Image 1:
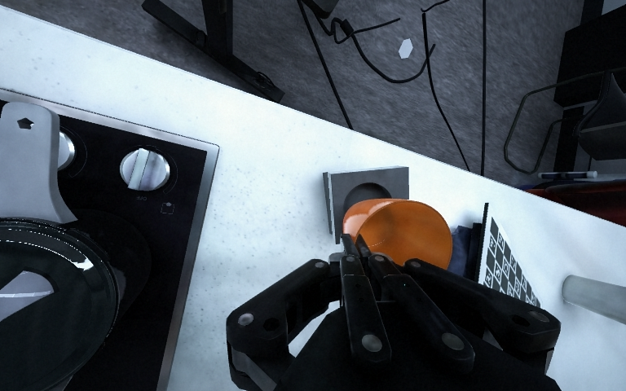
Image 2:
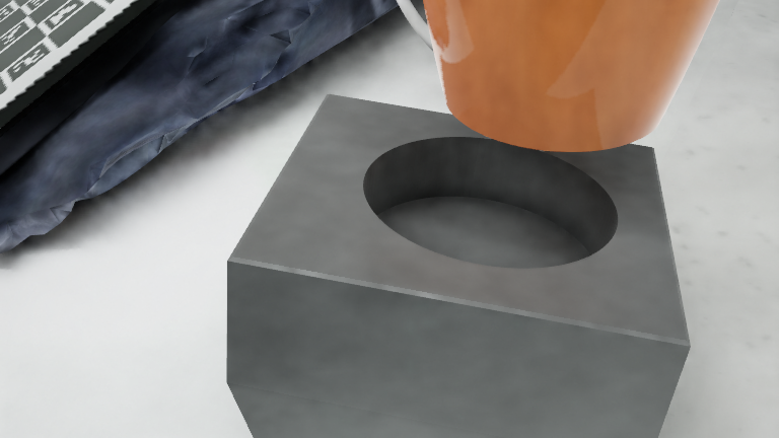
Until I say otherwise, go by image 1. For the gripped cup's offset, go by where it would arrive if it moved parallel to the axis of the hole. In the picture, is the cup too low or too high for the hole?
It's too low in the picture.
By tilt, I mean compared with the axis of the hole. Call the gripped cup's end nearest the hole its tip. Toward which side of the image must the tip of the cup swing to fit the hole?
Right
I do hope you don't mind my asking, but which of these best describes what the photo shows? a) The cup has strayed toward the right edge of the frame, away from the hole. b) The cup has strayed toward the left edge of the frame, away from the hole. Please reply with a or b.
b
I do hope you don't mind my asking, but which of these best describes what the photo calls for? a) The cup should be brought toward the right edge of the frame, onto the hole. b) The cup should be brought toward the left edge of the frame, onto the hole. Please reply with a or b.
a
